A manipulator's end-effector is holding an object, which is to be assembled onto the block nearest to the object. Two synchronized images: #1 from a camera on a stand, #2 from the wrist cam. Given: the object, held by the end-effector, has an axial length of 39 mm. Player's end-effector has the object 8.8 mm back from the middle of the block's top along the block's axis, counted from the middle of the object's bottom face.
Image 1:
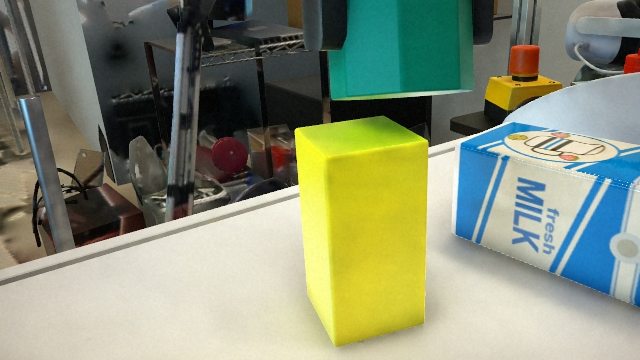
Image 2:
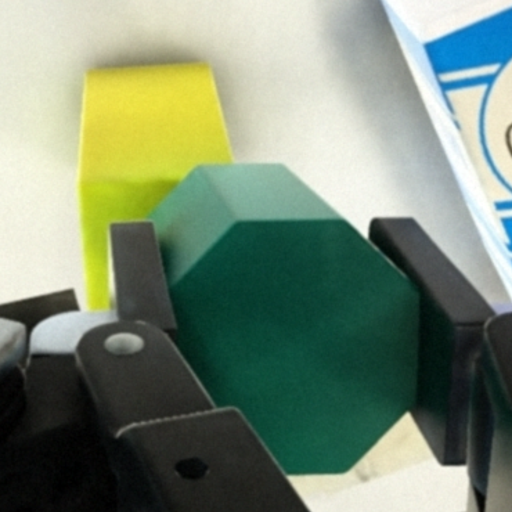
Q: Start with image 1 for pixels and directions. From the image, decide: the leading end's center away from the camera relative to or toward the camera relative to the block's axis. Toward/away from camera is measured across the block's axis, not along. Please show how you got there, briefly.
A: Image 1: leading end at [401, 95], block at [357, 133]
Image 2: leading end at [241, 266], block at [160, 249]
Let g be the gap along the axis, d the offset away from image 1's camera, and s the offset to the right in image 1
s ≈ 12.6 mm
In image 1 it looks 10.2 mm out along the axis: 0.96 g + 0.3 d - 0.01 s = 10.2
In image 2 it looks 4.0 mm out along the axis: 0.52 g - 0.78 d + 0.36 s = 4.0
Solving: g = 8.7 mm, d = 6.5 mm
Final answer: Away
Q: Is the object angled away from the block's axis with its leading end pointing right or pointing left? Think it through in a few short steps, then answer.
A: Leading end at [401, 95]
20 mm back along its center line: [398, 23]
If it were straight, that would be at [401, 22]
The difference has a component of 2.3 px left
At about 3.68 px/mm, that's 2.3 / 3.68 = 0.6 mm
Its rear end leans asin(0.6 / 20) = 2° that way, so its leading end points right
Final answer: Right
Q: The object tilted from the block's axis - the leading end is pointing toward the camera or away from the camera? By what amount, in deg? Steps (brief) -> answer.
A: If it were straight, the object would be seen about 77° from end-on
It's seen about 92° from end-on
Its rear end leans 92 - 77 = 15° away from the camera, so its leading end points toward the camera
Final answer: 15 degrees toward
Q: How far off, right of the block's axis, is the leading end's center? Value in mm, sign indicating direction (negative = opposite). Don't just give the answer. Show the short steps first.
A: Leading end at [401, 95], block at [357, 133]
Gap along the axis ≈ 8.8 mm
Pushed straight on, it lands at [401, 125]
Its miss has a component of 44.1 px right
Scale that way ≈ 3.52 px/mm
Offset = 44.1 / 3.52 = 12.5 mm
Final answer: 12.5
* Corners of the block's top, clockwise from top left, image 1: [292, 127], [384, 114], [430, 139], [323, 157]
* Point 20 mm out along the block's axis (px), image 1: [355, 61]
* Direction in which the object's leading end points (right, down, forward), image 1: [0.06, 0.99, 0.12]
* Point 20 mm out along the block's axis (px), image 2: [165, 310]
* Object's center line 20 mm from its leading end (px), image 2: [264, 304]
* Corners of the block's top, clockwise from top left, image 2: [75, 184], [239, 175], [241, 311], [87, 318]
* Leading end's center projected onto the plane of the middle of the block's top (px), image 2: [236, 241]
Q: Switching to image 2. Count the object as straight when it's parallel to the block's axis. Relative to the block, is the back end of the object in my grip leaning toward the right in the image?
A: Yes
